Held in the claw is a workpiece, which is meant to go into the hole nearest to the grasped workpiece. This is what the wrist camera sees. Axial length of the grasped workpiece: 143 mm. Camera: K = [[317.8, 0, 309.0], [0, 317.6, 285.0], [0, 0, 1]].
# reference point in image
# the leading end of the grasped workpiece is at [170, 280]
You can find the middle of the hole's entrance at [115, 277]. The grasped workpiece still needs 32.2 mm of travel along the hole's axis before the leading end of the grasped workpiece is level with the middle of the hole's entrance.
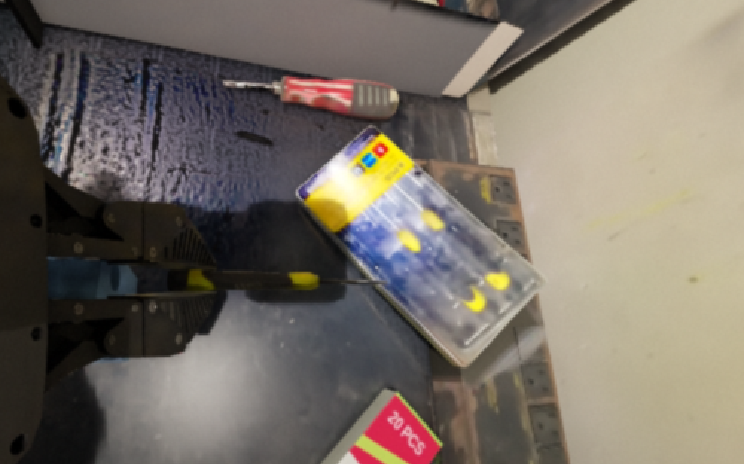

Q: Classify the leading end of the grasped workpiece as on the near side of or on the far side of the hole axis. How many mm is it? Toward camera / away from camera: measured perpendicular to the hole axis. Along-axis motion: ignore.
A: Hard to tell from this view: probably between 7.0 mm to the near side and 5.0 mm to the far side. A closer look or another angle would help.

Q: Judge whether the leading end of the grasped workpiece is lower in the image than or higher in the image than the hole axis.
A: lower

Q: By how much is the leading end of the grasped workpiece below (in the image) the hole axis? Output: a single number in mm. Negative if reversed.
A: 1.8

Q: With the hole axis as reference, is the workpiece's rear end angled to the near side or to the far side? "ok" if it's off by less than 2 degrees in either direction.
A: near side
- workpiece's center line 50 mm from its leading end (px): [250, 281]
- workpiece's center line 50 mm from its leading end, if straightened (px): [250, 281]
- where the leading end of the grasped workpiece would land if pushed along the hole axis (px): [113, 280]
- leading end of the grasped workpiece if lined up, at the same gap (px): [171, 277]
